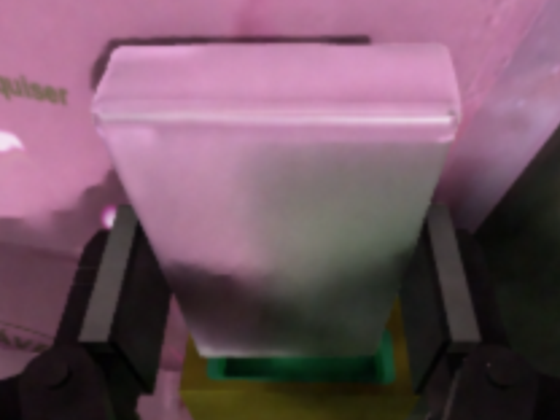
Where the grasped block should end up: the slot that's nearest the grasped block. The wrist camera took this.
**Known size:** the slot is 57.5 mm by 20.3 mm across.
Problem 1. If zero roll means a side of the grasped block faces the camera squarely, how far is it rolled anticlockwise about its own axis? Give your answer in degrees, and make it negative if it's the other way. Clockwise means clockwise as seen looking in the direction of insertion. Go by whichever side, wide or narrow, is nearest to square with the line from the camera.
-3
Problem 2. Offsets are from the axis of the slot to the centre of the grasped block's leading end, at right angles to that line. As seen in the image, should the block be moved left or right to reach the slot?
Right
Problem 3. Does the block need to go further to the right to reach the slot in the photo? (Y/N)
Y
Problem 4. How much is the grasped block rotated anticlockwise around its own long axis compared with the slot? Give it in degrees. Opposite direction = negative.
1
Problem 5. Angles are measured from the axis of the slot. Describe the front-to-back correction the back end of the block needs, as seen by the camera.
Leaning away from the camera
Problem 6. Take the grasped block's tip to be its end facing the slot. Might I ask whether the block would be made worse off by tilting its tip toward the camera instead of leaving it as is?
No
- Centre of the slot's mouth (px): [301, 353]
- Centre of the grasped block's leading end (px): [287, 333]
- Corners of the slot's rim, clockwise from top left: [222, 327], [380, 331], [385, 380], [215, 376]
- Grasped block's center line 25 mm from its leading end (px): [285, 287]
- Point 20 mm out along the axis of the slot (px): [302, 319]
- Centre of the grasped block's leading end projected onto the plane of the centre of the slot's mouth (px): [288, 354]
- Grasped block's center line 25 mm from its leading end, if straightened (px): [287, 282]
